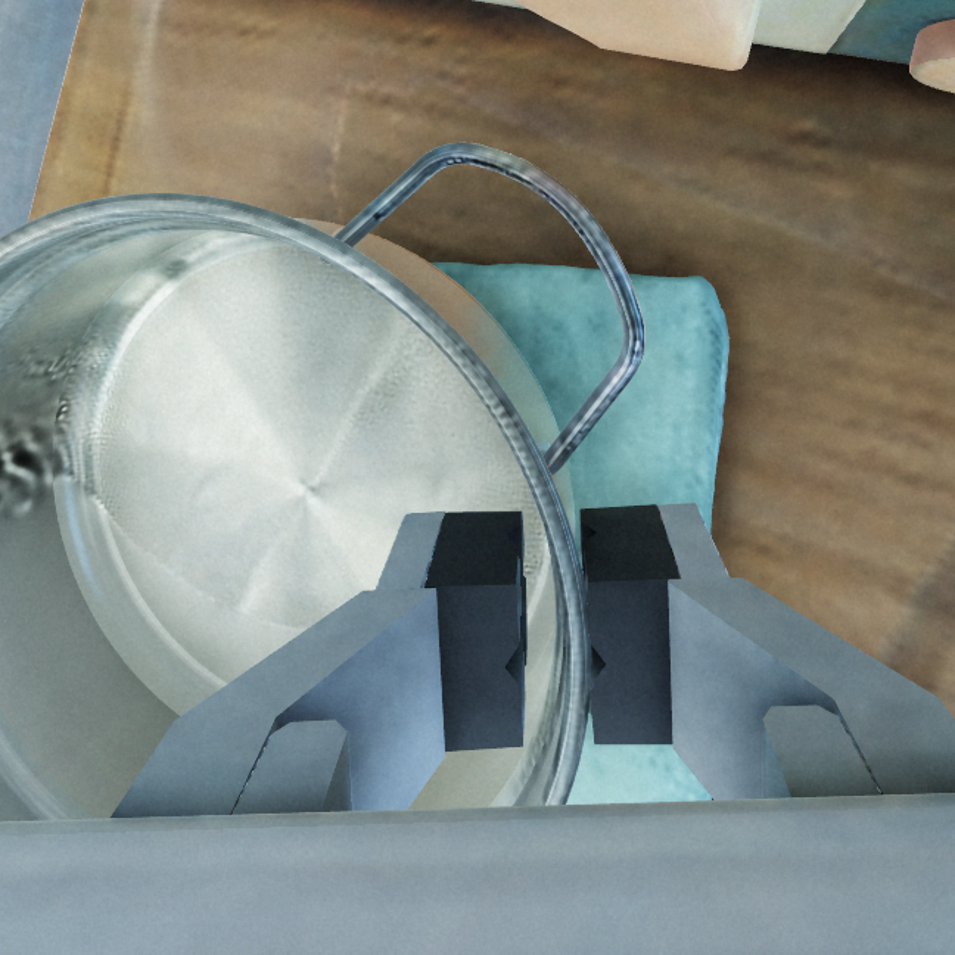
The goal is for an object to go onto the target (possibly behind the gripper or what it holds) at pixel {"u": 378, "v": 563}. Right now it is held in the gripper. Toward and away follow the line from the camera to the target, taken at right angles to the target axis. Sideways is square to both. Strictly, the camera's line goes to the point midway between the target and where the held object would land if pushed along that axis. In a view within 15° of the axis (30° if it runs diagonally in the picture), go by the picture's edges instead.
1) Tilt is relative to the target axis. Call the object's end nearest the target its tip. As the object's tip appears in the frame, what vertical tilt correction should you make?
Tip tilted down
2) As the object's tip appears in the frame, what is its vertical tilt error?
Tip tilted up
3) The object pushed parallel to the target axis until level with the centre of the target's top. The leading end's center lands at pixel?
[339, 467]
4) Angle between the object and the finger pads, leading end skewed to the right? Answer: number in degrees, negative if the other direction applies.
11
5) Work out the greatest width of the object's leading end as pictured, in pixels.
524
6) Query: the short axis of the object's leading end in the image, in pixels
455
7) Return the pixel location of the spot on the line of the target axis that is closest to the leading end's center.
[352, 589]
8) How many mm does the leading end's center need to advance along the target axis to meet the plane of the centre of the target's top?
8.4 mm
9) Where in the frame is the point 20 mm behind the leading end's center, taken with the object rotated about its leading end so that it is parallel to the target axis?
[222, 541]
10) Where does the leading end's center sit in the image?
[311, 485]
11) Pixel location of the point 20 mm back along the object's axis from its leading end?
[232, 558]
